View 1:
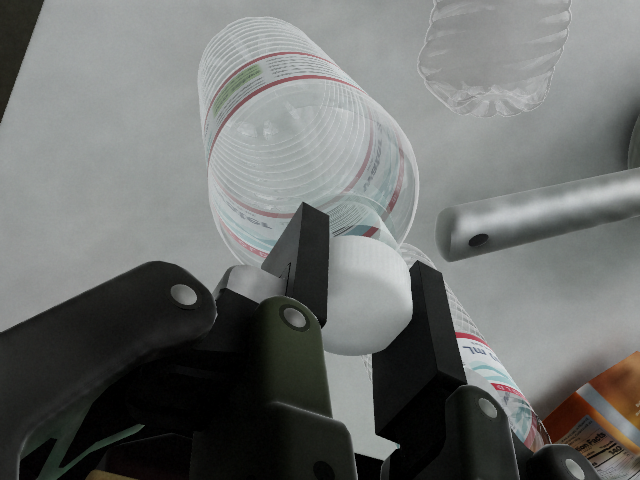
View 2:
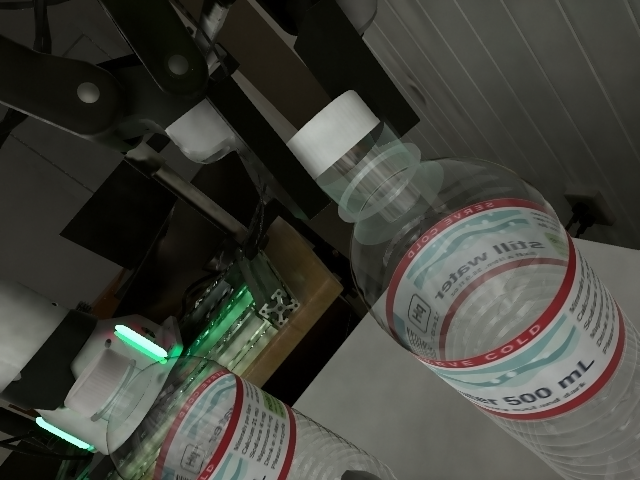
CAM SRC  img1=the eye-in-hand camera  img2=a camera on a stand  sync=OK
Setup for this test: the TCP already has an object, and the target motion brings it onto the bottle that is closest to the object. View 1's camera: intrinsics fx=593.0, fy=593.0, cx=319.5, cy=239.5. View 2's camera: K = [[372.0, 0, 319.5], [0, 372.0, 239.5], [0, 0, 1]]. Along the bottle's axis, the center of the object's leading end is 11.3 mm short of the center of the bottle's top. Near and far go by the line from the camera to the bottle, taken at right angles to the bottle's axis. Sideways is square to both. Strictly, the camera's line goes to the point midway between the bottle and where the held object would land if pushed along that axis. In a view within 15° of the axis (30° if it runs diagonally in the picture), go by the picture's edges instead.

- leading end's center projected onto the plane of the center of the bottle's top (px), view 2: (366, 183)
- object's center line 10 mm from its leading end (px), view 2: (316, 126)
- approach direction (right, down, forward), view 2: [0.69, 0.61, 0.39]
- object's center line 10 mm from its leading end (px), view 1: (351, 312)
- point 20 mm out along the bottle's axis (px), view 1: (362, 291)

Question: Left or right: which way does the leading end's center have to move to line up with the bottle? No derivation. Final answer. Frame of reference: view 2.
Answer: right

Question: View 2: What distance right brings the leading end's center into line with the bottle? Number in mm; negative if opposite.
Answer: 2
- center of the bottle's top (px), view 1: (342, 247)
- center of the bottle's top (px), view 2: (374, 180)

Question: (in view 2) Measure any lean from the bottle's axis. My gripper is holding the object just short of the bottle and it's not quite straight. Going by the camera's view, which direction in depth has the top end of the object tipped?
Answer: Away from the camera

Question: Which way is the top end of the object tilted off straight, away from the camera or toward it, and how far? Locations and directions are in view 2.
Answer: Away from the camera, 15 degrees

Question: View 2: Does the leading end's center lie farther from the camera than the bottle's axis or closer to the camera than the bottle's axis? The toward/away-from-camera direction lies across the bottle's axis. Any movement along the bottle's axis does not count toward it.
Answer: farther

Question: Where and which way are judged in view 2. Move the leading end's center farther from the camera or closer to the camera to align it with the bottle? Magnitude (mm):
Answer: closer, 3 mm
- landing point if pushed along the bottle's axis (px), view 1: (340, 259)
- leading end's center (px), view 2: (340, 155)
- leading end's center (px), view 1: (351, 283)
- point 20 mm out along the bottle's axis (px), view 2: (325, 128)
